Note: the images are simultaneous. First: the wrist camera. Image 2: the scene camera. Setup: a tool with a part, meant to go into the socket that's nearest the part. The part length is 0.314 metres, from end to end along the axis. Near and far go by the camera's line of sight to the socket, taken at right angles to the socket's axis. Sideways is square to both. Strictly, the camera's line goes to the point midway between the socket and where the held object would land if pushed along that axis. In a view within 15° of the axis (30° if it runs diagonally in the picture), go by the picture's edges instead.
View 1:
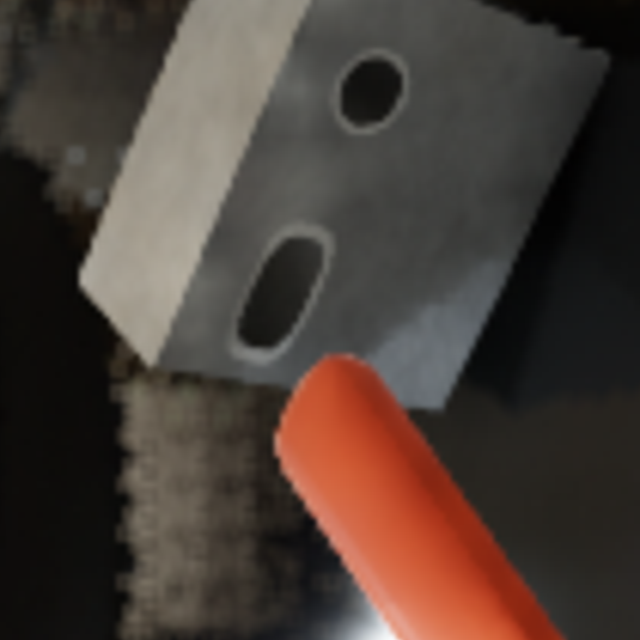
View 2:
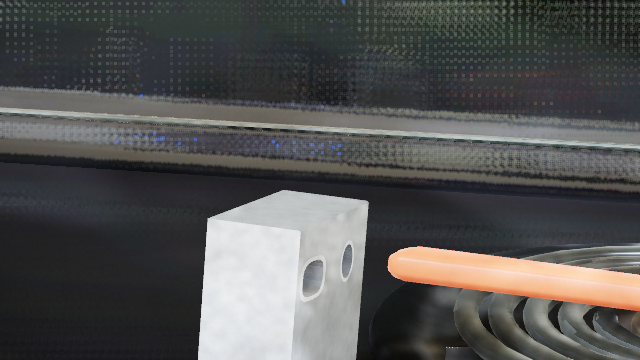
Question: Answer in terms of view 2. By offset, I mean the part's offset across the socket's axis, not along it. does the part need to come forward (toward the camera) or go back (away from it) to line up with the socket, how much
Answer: back, 4.7 mm

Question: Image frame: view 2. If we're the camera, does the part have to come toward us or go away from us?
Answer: away from us

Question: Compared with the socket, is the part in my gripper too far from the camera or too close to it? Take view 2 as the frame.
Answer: It's too close to the camera.

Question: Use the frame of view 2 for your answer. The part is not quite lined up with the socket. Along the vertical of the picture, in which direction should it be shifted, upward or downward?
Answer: Downward

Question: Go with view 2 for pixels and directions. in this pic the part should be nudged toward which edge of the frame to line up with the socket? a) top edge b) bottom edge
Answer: b

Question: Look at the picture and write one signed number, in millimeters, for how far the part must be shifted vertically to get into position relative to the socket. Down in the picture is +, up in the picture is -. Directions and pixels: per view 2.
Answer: +7.7 mm

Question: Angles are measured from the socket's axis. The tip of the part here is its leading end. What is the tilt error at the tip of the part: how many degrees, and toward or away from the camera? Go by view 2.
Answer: 8° away from the camera
